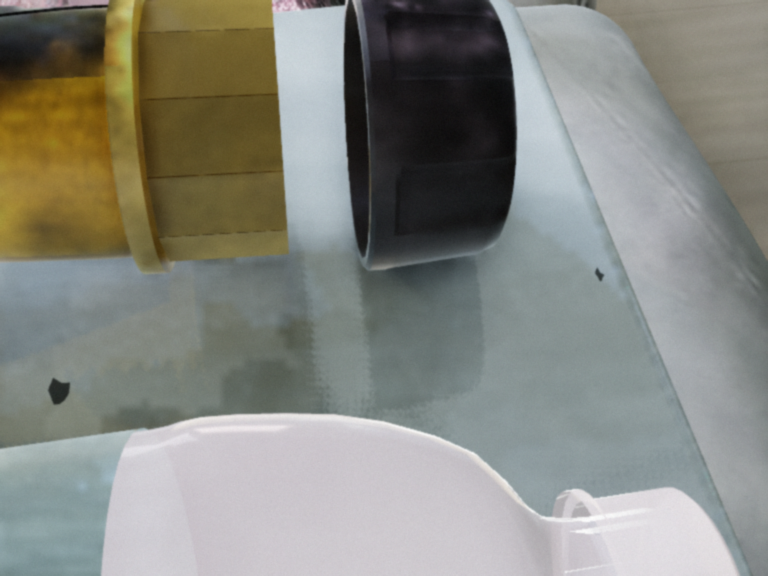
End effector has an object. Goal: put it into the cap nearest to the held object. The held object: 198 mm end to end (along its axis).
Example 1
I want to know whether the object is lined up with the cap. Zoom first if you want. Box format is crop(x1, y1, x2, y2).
crop(0, 0, 470, 470)
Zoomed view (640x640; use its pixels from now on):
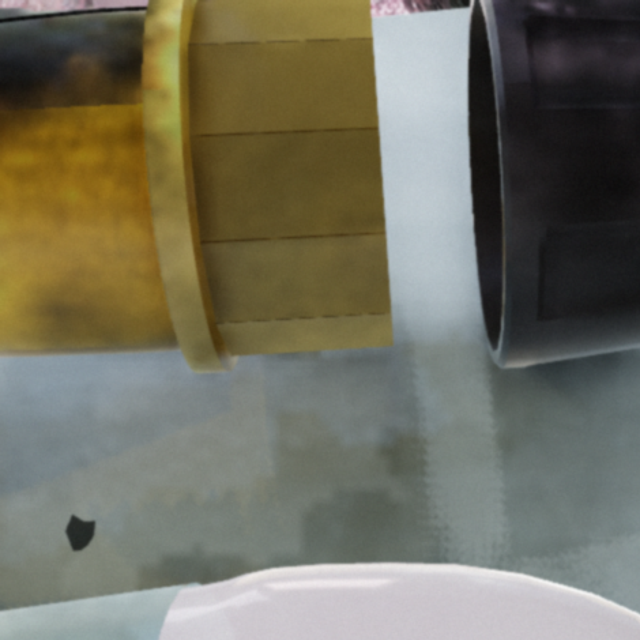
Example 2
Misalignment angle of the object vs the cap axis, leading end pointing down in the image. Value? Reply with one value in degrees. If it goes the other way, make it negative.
0
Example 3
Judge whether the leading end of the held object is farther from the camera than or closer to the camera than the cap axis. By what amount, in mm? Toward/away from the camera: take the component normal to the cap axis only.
Closer, 1.9 mm
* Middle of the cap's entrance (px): [484, 179]
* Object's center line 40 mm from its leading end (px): [73, 189]
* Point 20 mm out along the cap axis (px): [336, 186]
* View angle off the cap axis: 85°
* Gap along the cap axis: 13.8 mm
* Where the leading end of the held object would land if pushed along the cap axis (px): [484, 170]
